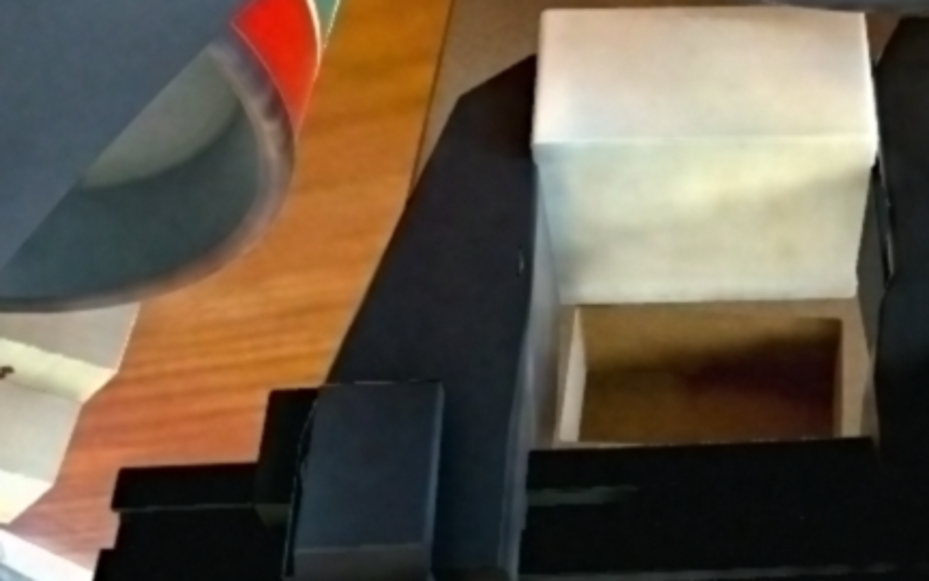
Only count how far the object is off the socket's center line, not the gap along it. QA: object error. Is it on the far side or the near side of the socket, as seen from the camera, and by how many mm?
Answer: Far side, 6 mm
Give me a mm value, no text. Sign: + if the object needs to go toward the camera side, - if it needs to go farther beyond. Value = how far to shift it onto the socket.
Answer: 6
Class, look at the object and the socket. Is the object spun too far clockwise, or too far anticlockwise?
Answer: anticlockwise
